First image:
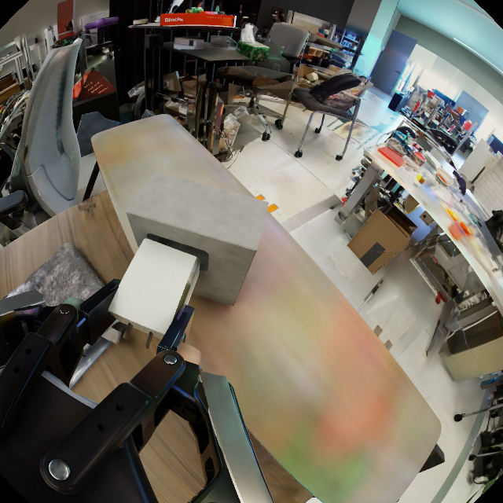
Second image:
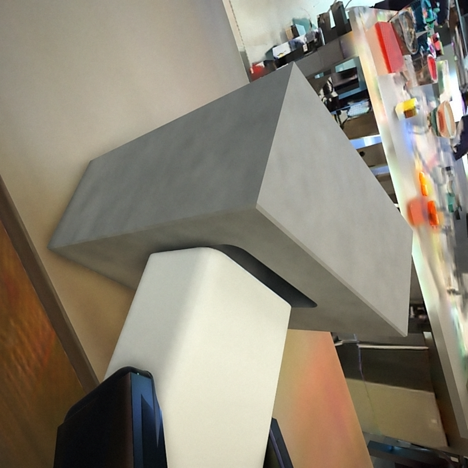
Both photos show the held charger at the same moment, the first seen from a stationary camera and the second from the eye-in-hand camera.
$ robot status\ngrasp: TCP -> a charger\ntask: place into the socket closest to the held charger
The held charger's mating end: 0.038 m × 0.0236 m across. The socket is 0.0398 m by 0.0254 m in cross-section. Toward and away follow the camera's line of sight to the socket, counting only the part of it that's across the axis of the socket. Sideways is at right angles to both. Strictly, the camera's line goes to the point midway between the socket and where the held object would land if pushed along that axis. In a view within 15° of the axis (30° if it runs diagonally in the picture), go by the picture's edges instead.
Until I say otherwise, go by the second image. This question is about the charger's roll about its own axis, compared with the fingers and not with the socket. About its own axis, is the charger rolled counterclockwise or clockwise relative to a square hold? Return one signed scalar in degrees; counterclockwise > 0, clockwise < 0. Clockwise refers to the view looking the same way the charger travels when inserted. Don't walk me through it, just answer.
-1

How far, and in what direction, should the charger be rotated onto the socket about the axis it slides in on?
2 degrees counterclockwise

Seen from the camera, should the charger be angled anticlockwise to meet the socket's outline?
Yes

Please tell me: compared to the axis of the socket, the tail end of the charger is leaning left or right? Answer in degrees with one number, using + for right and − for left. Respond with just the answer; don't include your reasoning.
0
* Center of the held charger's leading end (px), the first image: [171, 256]
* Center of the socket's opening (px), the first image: [177, 253]
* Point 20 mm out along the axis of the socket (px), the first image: [164, 281]
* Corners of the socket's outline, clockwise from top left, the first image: [145, 231], [209, 251], [207, 272], [152, 254]
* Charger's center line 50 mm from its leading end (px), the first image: [139, 331]
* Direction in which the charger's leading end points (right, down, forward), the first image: [0.22, -0.79, 0.57]
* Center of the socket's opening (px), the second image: [245, 280]
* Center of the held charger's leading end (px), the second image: [225, 280]
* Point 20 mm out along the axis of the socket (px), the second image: [226, 356]
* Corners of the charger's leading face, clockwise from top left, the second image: [145, 251], [212, 243], [298, 307], [233, 305]
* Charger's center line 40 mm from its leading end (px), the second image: [179, 448]
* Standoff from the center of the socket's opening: 1 mm
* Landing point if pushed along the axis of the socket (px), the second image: [226, 276]
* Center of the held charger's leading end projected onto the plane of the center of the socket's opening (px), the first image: [172, 254]

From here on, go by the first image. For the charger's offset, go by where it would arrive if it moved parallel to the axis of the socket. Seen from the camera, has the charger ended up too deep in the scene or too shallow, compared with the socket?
Too deep
